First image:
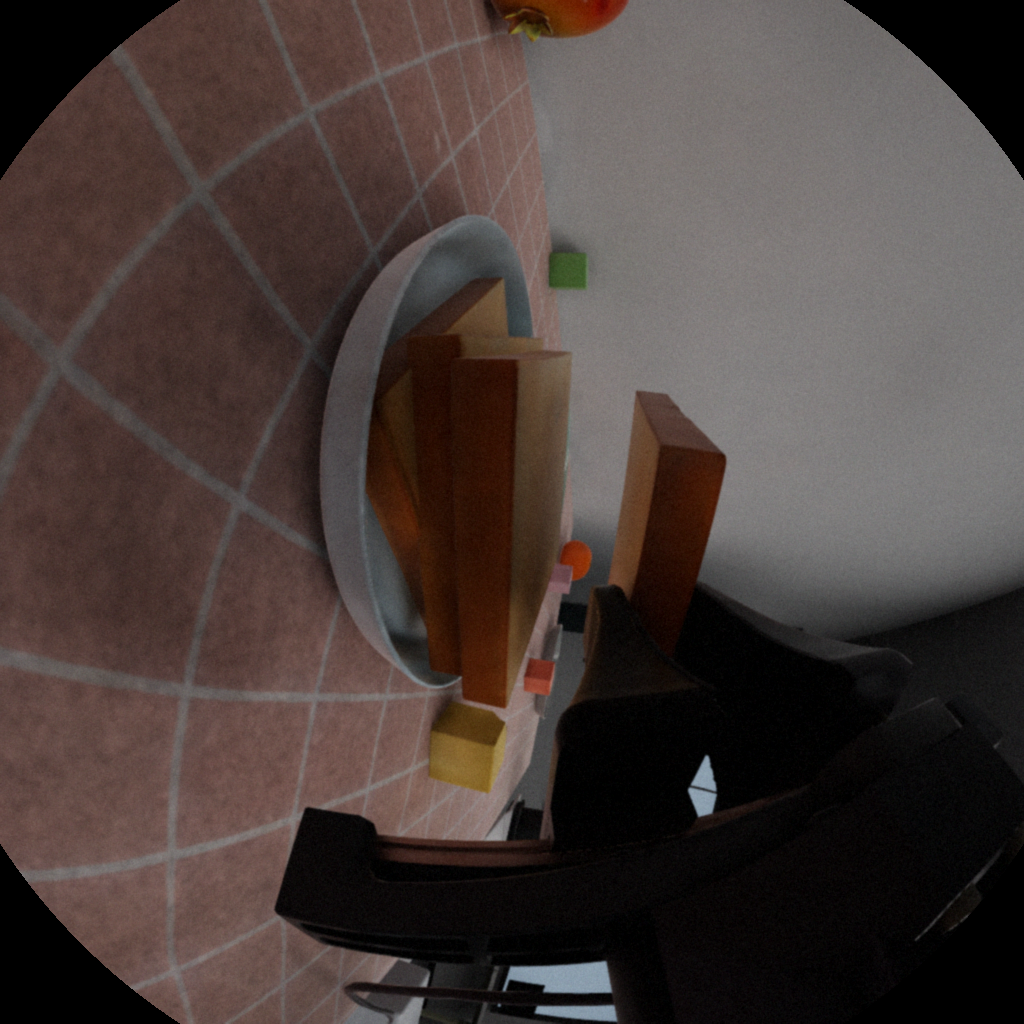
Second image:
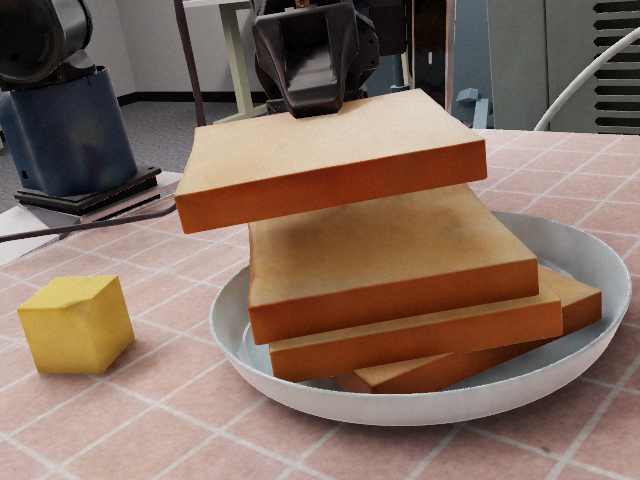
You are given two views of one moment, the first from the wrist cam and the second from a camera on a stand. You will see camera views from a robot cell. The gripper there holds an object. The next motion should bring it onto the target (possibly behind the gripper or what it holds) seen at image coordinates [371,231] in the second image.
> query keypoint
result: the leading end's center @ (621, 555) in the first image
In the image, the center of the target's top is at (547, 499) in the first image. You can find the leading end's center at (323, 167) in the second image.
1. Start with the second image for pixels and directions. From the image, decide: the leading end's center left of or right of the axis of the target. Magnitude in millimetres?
16.8 mm left
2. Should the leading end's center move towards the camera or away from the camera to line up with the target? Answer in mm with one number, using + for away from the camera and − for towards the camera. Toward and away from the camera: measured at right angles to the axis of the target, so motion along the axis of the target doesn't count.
-4.6
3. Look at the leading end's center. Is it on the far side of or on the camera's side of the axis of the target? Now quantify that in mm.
4.6 mm to the far side
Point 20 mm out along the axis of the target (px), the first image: (599, 506)
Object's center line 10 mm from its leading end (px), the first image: (647, 558)
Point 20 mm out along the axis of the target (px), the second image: (366, 188)
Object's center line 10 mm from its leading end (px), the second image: (319, 144)
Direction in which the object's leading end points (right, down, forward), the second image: [0.16, 0.92, 0.36]
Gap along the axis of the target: 30.7 mm
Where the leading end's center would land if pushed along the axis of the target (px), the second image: (333, 233)
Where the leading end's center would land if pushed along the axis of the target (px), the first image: (542, 544)
